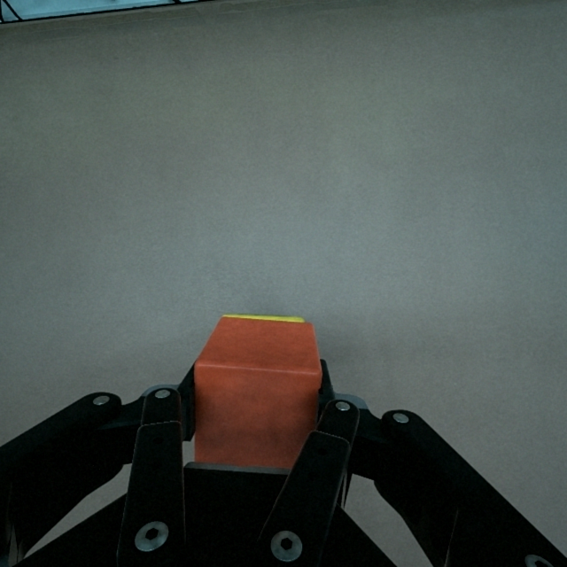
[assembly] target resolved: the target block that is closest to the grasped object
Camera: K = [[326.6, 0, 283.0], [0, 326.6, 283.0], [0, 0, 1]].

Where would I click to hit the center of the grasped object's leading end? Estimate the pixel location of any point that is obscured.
[264, 361]
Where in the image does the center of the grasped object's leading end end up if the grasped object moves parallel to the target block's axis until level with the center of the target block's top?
[265, 357]
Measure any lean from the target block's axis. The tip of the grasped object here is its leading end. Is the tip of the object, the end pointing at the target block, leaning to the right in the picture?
Yes
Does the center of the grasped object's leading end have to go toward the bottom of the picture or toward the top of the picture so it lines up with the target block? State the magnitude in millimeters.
0 mm
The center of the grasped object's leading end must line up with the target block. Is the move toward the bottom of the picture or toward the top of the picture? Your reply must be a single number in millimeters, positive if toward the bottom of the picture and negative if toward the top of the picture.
0
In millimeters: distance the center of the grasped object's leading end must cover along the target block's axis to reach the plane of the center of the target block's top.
Hard to tell when looking along the axis: about 0 to 21 mm. A side view would settle it.
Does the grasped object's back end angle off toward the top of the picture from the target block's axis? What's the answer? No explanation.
No
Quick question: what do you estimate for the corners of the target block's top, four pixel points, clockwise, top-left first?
[221, 314], [304, 318], [301, 399], [216, 396]
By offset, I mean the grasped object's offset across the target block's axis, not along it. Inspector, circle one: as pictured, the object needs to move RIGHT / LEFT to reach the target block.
Left
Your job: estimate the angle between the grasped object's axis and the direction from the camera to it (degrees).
28°
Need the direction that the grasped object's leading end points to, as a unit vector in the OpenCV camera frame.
[0.02, -0.25, 0.97]
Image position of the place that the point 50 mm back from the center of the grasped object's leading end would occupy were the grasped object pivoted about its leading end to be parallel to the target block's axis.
[259, 379]
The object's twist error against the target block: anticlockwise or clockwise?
The twist error is clockwise.
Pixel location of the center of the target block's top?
[261, 357]
